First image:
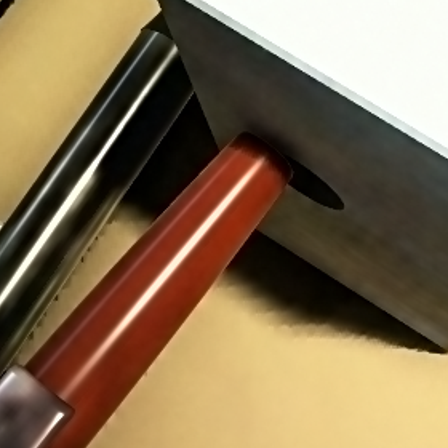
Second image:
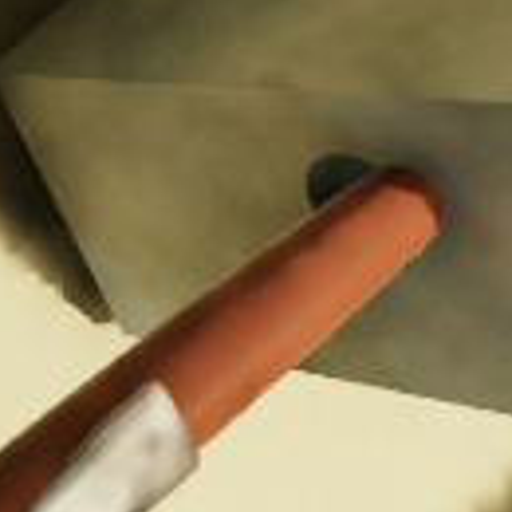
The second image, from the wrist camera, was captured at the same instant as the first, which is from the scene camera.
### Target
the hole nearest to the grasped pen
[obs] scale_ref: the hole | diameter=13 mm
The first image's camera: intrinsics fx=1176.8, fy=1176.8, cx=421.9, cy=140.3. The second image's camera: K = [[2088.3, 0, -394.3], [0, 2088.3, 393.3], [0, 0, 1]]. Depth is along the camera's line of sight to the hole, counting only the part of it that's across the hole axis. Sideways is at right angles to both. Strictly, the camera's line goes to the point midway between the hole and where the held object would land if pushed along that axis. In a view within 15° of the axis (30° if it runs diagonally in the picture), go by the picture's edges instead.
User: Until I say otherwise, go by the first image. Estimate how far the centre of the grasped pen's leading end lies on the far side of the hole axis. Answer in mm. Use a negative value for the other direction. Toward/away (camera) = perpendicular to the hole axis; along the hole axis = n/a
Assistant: -6

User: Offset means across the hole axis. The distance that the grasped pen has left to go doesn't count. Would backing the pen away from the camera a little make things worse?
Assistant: No

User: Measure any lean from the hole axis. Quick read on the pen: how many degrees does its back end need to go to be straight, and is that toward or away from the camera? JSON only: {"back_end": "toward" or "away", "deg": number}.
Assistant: {"back_end": "toward", "deg": 2}

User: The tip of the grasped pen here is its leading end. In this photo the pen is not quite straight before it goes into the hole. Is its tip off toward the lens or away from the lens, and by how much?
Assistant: Toward the lens, 2°

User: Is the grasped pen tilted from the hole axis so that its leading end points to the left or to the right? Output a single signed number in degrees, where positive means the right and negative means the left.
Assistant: 4

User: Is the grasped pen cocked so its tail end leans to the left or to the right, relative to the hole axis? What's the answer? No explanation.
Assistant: Left
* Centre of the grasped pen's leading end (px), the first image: (269, 150)
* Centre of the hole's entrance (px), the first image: (298, 177)
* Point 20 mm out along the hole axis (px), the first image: (199, 318)
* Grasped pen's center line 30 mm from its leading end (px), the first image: (91, 364)
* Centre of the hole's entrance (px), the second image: (364, 210)
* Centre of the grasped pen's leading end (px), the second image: (410, 197)
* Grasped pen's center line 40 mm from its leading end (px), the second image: (94, 455)
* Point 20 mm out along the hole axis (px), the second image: (225, 345)
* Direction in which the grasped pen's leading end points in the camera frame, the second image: [0.77, -0.57, 0.29]
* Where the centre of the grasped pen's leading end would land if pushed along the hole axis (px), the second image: (416, 192)
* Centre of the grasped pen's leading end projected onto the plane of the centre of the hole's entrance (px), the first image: (273, 145)
